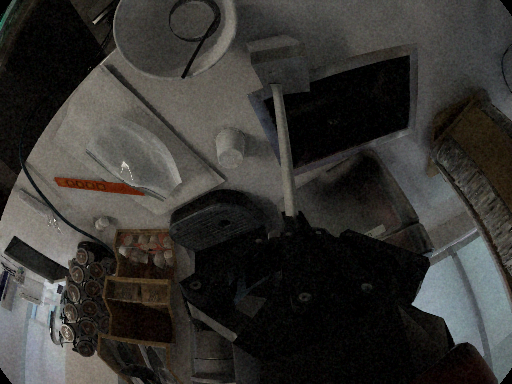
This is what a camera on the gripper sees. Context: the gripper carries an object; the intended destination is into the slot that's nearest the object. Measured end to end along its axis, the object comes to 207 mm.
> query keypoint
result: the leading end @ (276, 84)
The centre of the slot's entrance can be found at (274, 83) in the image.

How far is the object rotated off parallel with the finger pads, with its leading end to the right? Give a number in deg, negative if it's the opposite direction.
-1
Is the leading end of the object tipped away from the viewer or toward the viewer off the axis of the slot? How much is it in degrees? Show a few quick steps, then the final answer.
If it were straight, the object would be seen about 61° from end-on
It's seen about 41° from end-on
Its rear end leans 61 - 41 = 20° toward the viewer, so its leading end points away from the viewer
Answer: 20° away
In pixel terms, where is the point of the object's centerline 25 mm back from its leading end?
(278, 99)
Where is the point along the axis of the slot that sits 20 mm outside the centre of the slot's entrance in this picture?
(276, 99)
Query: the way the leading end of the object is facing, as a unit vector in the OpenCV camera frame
[-0.04, -0.93, 0.35]
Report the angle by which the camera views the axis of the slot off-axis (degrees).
61
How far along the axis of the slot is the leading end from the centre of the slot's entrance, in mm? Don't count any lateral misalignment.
2.3 mm
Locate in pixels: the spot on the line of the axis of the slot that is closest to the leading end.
(274, 85)
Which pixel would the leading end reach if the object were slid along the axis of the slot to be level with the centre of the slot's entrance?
(275, 82)
